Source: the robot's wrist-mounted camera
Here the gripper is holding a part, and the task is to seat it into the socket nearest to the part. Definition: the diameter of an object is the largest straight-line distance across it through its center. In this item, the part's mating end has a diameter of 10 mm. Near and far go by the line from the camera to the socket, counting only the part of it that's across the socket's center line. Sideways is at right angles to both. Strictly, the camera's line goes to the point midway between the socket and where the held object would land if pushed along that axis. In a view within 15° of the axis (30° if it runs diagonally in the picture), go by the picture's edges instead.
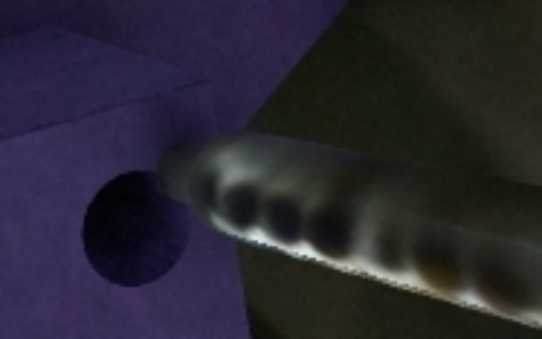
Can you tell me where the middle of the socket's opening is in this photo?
(137, 228)
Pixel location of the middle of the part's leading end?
(185, 171)
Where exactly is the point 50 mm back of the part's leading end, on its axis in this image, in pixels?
(427, 230)
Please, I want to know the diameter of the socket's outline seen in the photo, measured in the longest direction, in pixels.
121 px
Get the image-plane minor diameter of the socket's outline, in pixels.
105 px
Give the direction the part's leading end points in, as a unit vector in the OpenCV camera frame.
[-0.47, -0.04, 0.88]
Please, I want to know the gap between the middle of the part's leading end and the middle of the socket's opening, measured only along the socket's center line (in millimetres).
1.6 mm
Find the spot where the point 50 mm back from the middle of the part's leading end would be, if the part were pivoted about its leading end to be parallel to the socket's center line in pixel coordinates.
(468, 289)
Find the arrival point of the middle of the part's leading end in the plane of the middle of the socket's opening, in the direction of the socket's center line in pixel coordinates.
(177, 168)
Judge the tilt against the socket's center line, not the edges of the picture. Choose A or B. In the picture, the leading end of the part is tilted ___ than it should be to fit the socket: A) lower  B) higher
A
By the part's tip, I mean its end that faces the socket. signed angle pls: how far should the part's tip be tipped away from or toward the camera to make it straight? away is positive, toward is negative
-7°
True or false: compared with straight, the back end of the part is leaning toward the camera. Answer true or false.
true
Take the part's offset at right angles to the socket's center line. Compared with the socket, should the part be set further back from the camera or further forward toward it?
Further forward
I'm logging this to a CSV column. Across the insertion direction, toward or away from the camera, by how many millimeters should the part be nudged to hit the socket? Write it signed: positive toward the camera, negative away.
1.3
